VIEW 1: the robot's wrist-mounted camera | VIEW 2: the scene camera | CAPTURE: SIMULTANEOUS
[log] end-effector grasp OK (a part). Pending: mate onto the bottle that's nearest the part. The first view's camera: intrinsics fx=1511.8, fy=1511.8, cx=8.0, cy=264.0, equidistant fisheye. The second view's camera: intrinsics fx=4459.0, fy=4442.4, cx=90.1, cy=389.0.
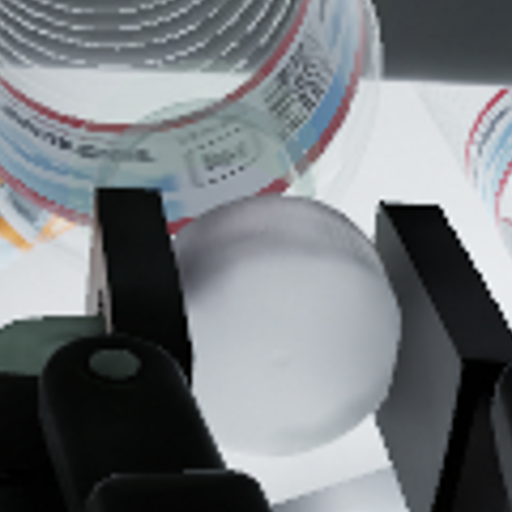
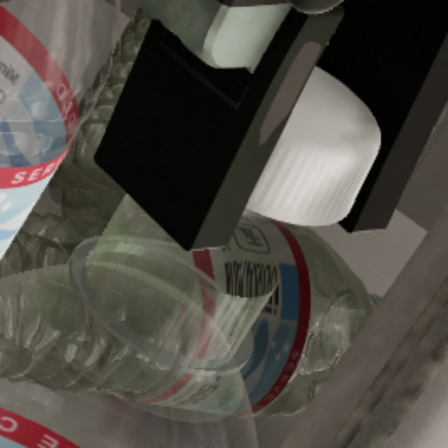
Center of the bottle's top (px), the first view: (203, 206)
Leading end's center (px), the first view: (266, 305)
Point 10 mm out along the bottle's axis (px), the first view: (215, 248)
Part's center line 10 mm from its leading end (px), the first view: (279, 353)
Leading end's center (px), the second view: (259, 164)
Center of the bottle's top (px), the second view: (164, 300)
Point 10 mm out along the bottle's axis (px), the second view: (198, 245)
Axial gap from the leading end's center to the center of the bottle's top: 23.3 mm
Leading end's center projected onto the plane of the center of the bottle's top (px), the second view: (178, 293)
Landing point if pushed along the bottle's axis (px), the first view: (234, 199)

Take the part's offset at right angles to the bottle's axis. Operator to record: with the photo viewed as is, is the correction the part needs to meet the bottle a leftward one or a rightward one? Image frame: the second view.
Leftward

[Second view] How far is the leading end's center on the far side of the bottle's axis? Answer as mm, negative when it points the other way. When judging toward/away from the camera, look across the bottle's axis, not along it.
3.6

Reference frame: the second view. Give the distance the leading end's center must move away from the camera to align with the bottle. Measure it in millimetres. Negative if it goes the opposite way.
-3.6

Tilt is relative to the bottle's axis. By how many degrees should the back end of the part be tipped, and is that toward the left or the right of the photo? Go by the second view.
5°, toward the right.

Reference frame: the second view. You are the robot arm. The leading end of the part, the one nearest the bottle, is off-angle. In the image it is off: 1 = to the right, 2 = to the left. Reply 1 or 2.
1

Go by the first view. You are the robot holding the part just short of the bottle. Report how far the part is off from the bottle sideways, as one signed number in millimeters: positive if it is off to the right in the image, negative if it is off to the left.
+3.8 mm
